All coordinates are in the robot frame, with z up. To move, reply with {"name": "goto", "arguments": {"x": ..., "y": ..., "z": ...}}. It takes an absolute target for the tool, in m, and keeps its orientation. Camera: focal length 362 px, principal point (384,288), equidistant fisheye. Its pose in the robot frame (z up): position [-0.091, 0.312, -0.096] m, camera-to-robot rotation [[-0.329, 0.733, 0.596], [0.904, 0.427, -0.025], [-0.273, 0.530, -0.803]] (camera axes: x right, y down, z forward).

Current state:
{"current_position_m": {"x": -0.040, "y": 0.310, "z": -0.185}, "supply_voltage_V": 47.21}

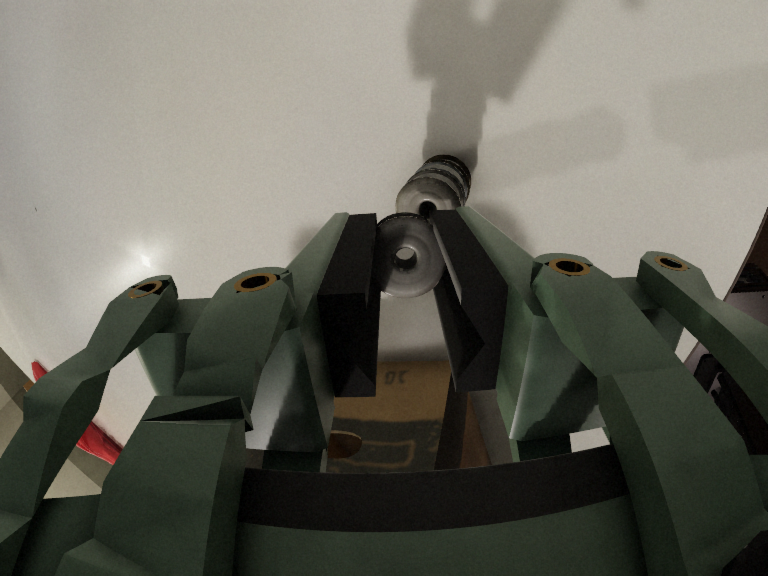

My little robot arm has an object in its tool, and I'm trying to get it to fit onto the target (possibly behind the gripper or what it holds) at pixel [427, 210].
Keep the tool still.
{"name": "goto", "arguments": {"x": -0.040, "y": 0.310, "z": -0.185}}
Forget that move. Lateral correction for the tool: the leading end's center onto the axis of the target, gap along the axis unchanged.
{"name": "goto", "arguments": {"x": -0.047, "y": 0.311, "z": -0.185}}
